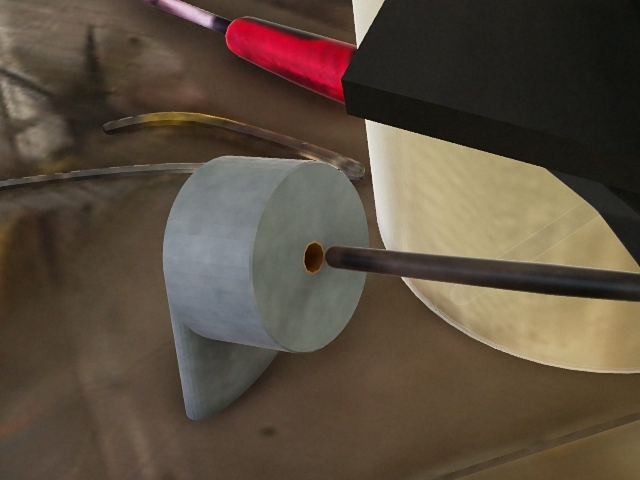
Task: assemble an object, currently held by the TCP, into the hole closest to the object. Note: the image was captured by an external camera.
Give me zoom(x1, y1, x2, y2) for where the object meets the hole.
zoom(300, 170, 460, 330)
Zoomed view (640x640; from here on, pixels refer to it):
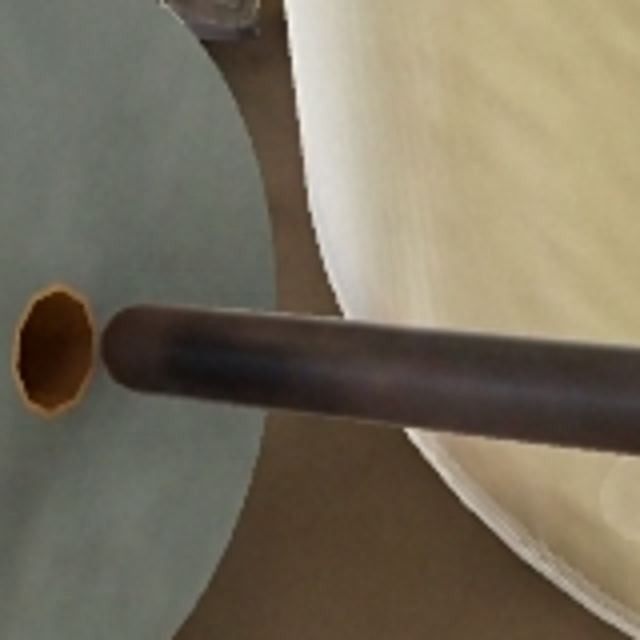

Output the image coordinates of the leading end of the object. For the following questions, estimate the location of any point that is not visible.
[108, 344]

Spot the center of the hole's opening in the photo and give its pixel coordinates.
[55, 350]

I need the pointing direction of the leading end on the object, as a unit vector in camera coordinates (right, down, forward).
[-0.78, -0.07, 0.62]

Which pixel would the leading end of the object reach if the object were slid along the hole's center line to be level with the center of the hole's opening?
[93, 343]

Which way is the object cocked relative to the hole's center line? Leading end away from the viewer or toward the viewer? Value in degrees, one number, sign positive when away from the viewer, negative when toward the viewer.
1.1

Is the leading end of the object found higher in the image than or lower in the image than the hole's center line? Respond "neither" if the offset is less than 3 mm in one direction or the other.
neither

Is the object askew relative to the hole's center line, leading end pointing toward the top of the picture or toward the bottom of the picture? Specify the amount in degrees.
down, 0.7°

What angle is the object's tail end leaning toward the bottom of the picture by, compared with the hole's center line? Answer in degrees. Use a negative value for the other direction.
-0.7

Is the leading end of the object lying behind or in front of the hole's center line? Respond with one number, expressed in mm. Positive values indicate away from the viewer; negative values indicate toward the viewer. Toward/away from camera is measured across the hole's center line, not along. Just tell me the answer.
3.3
